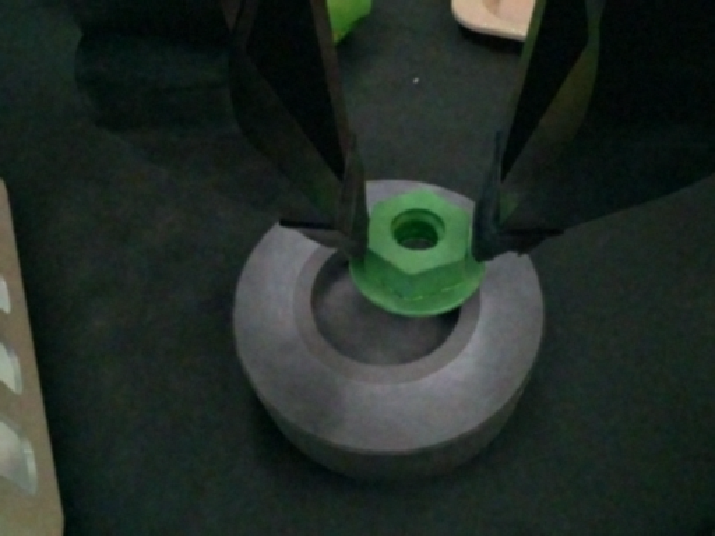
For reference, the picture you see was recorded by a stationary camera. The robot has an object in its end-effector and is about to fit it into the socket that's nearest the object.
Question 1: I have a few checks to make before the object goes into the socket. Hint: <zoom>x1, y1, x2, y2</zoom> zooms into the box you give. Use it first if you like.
<zoom>260, 160, 580, 480</zoom>
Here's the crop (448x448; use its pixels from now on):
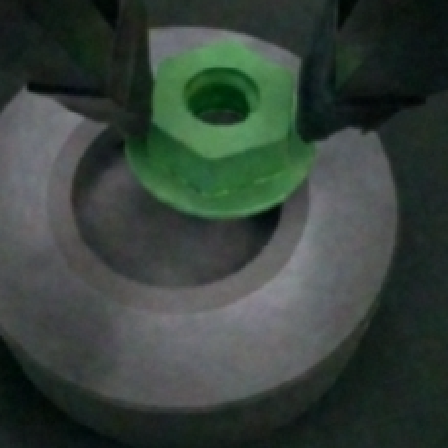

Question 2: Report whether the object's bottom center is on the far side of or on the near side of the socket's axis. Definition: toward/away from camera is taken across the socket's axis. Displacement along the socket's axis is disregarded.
Far side

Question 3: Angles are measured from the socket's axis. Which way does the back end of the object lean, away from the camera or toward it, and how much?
Away from the camera, 4 degrees.

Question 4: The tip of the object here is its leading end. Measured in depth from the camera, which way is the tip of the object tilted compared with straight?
Toward the camera
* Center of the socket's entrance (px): (176, 189)
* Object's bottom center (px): (219, 140)
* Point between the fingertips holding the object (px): (225, 125)
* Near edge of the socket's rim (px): (175, 288)
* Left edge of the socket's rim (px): (71, 189)
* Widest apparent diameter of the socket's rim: 212 px
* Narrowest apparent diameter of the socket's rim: 184 px
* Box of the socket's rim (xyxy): [71, 103, 283, 287]
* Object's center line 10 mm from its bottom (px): (221, 104)
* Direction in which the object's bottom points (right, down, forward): [0.06, 0.60, 0.80]
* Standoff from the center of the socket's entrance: 2.0 mm
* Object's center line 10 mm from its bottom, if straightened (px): (220, 108)
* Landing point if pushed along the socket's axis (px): (219, 146)
